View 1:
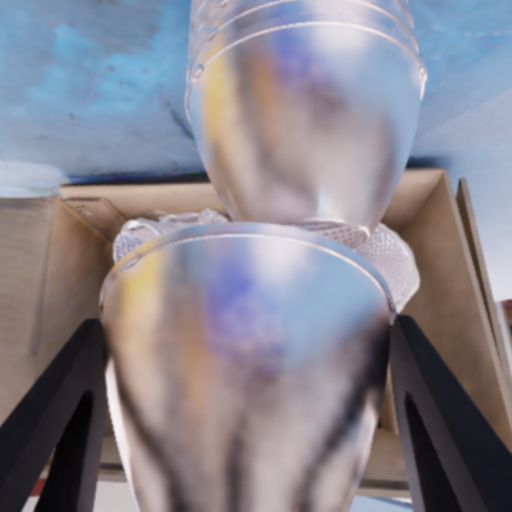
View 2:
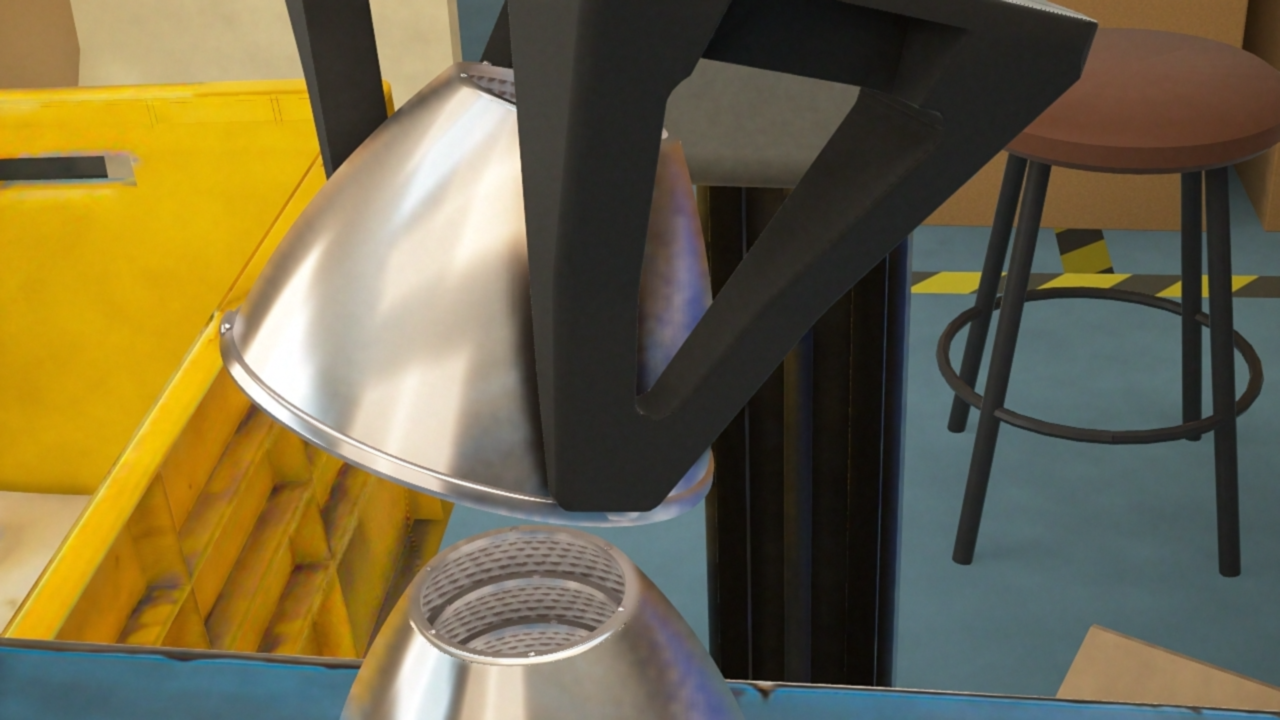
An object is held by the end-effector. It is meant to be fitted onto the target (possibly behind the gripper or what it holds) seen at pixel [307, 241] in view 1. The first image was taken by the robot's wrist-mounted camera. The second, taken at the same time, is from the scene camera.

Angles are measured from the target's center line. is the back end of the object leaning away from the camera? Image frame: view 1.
no
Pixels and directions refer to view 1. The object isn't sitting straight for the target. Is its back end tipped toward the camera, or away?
Toward
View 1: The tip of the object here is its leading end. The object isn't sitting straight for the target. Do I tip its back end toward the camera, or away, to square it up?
Away
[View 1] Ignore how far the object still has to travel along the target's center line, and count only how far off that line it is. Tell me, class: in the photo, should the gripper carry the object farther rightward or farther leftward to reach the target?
It should carry it farther rightward.
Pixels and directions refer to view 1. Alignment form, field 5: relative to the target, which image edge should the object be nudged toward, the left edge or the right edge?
Right edge
